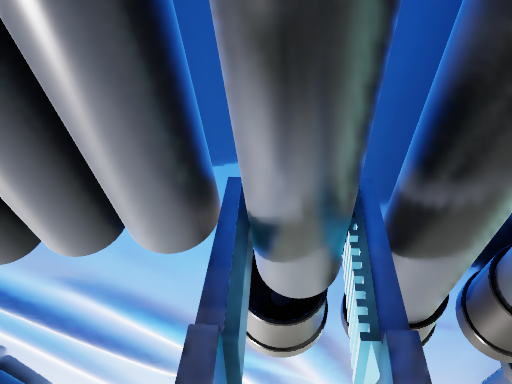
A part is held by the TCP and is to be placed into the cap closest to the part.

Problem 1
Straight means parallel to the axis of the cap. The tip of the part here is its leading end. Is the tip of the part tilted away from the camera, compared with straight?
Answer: Yes

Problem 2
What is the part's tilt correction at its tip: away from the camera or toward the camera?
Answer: The tip needs 4.3° toward the camera.

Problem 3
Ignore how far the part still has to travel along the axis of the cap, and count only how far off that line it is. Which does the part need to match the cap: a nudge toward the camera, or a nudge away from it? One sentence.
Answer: It needs a nudge toward the camera.

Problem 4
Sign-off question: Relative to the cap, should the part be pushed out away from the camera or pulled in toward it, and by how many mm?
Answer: In toward the camera, 2 mm

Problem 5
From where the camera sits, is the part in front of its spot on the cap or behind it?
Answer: behind

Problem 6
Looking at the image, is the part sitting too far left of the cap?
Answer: No
